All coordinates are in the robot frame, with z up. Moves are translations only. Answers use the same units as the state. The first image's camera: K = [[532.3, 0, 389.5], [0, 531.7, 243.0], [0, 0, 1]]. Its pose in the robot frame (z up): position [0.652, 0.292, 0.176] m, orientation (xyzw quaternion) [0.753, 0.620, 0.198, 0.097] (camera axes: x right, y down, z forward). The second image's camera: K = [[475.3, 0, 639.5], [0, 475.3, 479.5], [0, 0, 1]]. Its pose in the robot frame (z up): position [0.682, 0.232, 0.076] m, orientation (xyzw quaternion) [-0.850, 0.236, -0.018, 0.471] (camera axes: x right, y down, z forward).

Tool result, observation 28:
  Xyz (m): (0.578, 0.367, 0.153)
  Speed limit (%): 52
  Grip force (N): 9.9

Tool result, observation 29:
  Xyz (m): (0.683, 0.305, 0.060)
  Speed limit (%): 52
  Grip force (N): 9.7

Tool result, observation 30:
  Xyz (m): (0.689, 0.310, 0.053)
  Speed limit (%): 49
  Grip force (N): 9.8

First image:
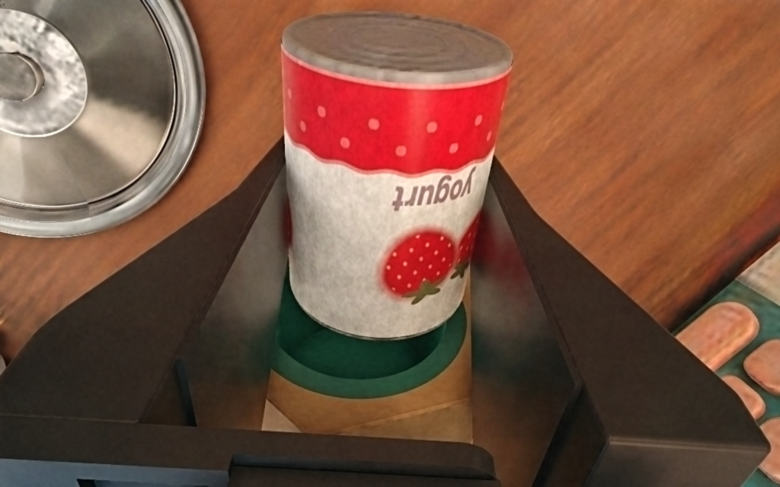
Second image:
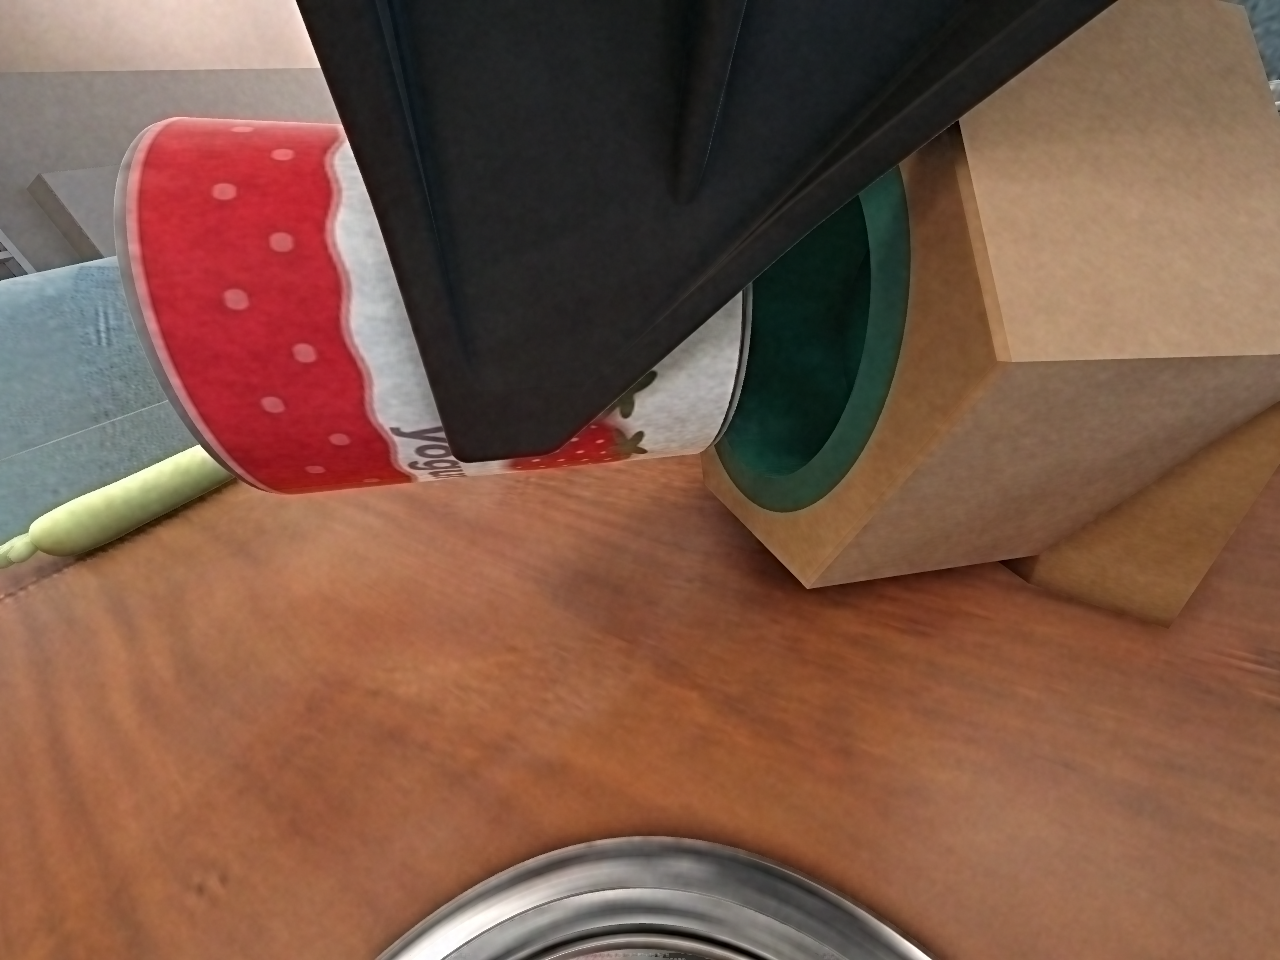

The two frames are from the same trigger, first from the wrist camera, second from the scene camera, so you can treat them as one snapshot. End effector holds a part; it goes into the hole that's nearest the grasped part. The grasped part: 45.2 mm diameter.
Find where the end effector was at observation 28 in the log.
(0.578, 0.367, 0.153)

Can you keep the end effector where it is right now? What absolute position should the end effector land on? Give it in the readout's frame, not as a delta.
(0.689, 0.310, 0.053)

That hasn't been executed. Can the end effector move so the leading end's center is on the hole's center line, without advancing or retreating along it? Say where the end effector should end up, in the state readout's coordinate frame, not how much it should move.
(0.688, 0.306, 0.052)
